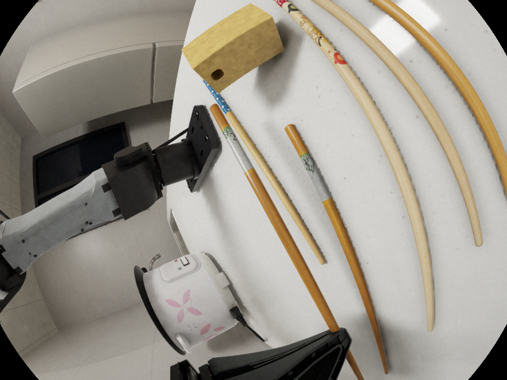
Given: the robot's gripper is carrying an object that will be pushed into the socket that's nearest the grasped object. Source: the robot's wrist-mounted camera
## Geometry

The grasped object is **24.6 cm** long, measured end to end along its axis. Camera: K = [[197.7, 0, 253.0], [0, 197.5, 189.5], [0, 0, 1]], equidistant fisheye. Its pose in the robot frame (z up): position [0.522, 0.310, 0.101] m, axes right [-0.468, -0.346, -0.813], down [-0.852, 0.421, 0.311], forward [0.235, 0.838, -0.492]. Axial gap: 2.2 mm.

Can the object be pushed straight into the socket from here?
No. Shift the object 13.2 mm right and 23.3 mm towards the camera. Then push it straight in.

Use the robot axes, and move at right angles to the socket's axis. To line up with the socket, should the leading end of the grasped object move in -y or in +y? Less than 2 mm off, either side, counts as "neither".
-y

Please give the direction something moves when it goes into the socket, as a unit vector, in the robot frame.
[1.00, 0.00, 0.00]

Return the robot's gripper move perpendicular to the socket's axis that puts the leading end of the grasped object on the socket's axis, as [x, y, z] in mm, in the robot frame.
[0.0, -26.6, 2.9]

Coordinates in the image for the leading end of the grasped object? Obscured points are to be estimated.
x=213, y=106

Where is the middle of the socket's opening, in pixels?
x=217, y=74

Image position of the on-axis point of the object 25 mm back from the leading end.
x=228, y=132

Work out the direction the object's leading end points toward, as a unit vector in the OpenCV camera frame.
[-0.46, -0.86, 0.22]

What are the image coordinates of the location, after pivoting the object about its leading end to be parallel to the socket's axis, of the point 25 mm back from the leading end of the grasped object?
x=228, y=131

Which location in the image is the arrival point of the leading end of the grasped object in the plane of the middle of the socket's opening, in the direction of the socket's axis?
x=212, y=104

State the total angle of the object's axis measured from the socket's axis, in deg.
1
